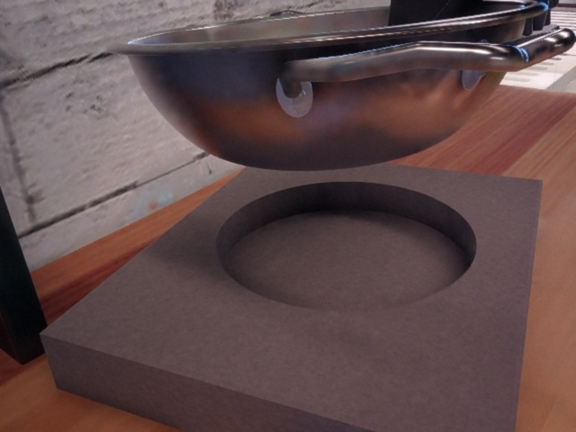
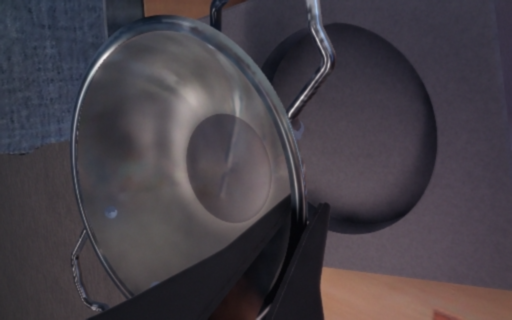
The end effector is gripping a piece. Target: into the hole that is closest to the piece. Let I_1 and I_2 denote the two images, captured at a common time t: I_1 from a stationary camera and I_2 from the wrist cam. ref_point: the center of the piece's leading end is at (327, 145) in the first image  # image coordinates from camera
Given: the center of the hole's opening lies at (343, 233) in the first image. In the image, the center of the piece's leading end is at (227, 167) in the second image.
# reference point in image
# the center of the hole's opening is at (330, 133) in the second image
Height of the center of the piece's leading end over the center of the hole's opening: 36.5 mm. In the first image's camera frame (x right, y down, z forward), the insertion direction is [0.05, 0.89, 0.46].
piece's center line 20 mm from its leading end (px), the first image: (322, 63)
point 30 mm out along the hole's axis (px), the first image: (342, 142)
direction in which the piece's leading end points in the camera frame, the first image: [0.09, 0.93, 0.36]
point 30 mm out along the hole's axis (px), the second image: (281, 151)
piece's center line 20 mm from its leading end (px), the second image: (186, 179)
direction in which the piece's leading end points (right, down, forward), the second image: [0.60, -0.17, 0.78]
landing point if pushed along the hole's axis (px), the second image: (290, 144)
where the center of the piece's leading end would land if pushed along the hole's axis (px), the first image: (330, 268)
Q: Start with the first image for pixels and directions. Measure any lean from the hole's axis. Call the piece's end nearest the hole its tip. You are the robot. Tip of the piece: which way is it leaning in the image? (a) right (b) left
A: a
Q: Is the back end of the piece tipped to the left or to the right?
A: left
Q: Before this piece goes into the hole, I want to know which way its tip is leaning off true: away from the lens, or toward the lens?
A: Toward the lens
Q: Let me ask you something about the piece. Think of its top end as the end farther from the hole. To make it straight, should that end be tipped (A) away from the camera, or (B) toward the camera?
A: B
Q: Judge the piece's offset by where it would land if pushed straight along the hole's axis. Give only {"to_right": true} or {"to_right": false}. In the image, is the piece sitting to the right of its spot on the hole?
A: {"to_right": false}
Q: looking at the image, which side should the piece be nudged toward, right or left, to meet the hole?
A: right
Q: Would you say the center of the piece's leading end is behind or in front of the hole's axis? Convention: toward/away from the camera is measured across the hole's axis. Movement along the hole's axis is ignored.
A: in front
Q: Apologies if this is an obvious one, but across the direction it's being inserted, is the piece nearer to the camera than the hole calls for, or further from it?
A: nearer
